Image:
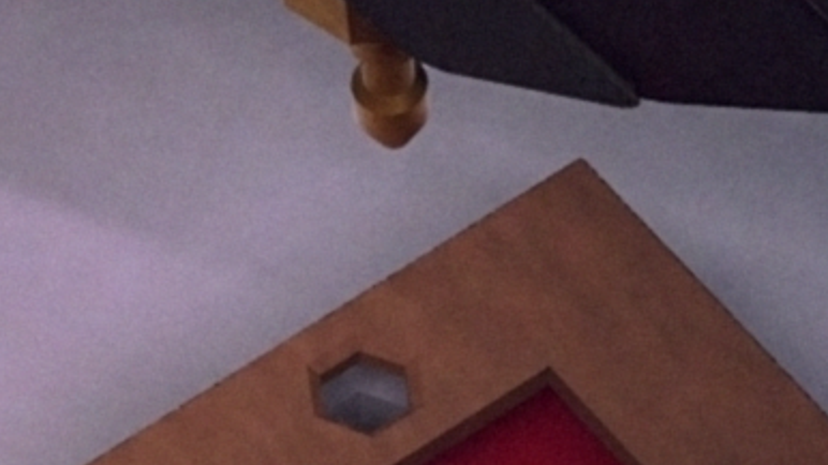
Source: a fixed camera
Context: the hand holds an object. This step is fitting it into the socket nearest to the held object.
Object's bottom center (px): (394, 137)
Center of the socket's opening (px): (365, 384)
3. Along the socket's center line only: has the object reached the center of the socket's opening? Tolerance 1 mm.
No
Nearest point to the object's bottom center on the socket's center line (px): (364, 171)
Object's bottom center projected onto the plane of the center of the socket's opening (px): (394, 350)
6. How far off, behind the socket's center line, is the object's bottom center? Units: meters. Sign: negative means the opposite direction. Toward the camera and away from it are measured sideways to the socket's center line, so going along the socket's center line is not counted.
0.0033
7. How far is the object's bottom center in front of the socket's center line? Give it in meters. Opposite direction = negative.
-0.0033
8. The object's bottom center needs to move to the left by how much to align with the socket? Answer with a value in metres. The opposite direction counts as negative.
0.0024
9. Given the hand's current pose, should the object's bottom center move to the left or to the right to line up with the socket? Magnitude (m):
Left, 0.0024 m
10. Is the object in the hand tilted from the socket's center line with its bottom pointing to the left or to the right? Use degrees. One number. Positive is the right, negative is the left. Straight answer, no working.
3
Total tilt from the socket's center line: 4°
